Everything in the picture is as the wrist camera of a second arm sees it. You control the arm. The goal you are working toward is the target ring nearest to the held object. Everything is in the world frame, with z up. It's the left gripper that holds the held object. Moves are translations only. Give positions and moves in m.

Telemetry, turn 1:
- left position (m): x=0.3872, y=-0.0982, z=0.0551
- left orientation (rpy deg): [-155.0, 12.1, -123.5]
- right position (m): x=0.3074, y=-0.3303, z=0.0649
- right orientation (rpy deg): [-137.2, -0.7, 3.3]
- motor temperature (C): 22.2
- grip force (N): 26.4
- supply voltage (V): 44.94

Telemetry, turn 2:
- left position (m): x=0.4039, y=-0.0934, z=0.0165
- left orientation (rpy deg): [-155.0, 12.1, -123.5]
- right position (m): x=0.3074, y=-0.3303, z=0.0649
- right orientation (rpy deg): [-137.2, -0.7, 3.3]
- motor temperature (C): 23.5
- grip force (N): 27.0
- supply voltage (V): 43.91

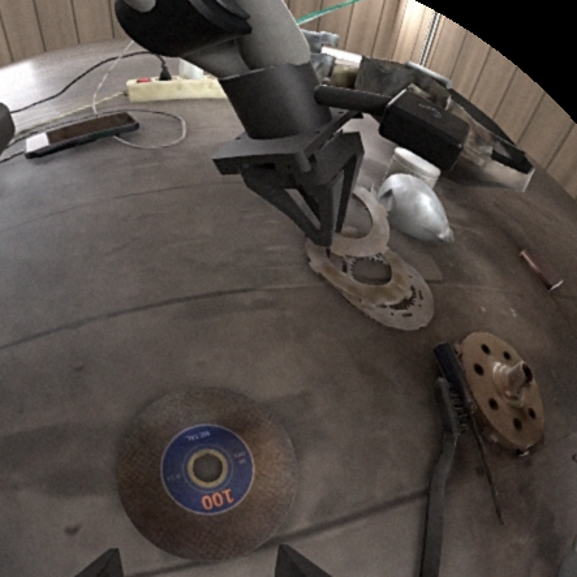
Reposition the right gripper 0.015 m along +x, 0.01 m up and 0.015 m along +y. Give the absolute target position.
x=0.3224, y=-0.3153, z=0.0749
